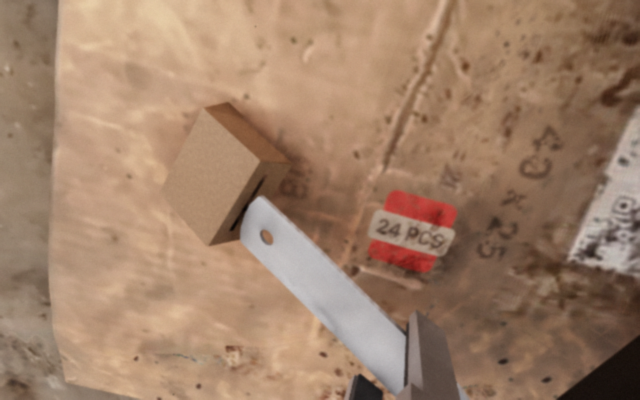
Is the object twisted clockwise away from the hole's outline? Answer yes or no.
No

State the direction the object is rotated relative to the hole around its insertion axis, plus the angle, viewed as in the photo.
counterclockwise, 20°

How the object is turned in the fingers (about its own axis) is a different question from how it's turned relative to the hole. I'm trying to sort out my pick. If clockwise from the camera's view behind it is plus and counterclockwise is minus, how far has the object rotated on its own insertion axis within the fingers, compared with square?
-20°

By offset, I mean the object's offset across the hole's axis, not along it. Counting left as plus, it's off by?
3.9 mm

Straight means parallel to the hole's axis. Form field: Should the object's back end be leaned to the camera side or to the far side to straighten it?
The back end should be leaned 5° to the camera side.

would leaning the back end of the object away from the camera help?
no
